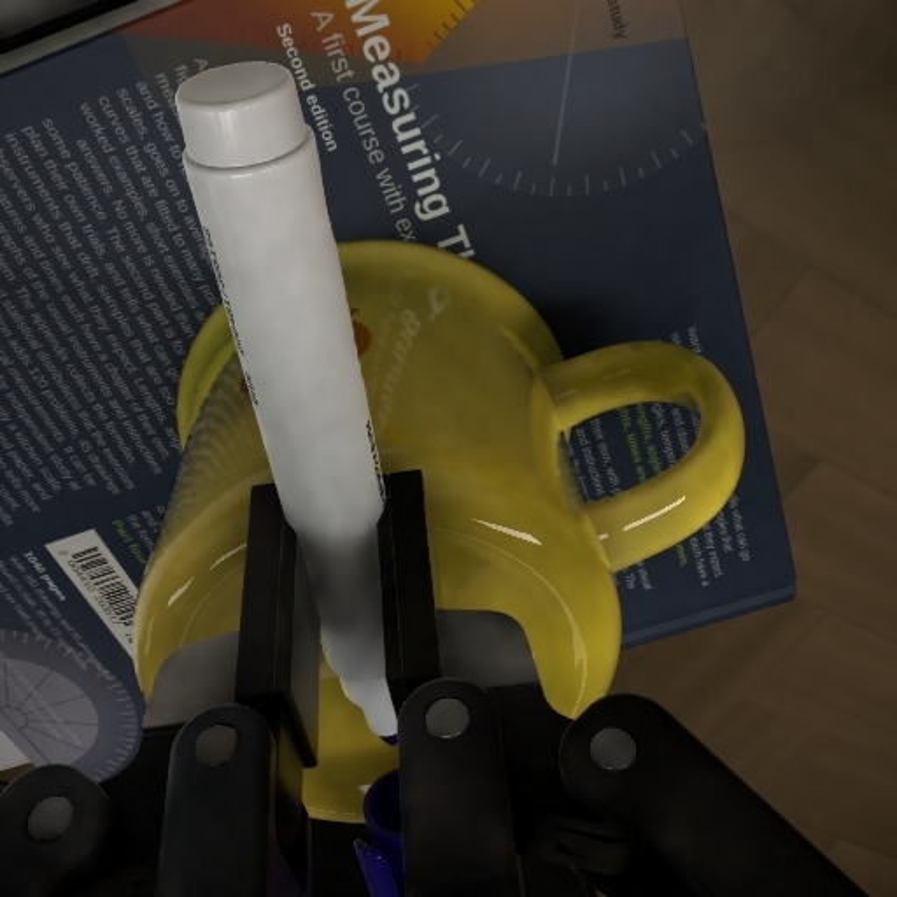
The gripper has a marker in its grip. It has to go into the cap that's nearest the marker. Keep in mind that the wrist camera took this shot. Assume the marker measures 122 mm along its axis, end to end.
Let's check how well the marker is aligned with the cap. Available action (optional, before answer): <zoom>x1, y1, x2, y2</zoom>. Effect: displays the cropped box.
<zoom>260, 590, 520, 850</zoom>
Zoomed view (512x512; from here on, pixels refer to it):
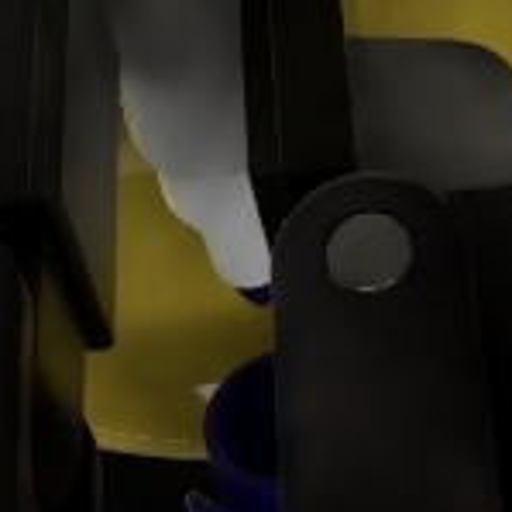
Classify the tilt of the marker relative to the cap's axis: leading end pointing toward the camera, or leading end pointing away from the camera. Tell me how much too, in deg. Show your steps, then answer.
If it were straight, the marker would be seen about 42° from end-on
It's seen about 35° from end-on
Its tail end leans 42 - 35 = 7° toward the camera, so its leading end points away from the camera
Answer: 7° away
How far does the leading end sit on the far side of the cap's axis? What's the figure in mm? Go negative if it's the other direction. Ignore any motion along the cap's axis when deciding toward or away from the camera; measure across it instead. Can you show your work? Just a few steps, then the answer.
Leading end at [263, 301], cap at [286, 415]
Gap along the axis ≈ 7.6 mm
Pushed straight in, it lands at [276, 355]
Its miss has a component of 60.3 px away from the camera
Scale that way ≈ 8.63 px/mm
Offset = 60.3 / 8.63 = 7.0 mm
Answer: 7.0
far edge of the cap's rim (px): [272, 359]
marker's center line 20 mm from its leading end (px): [231, 168]
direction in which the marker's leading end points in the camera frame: [0.10, 0.76, 0.64]
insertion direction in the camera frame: [0.14, 0.83, 0.54]
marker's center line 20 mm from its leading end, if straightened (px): [225, 146]
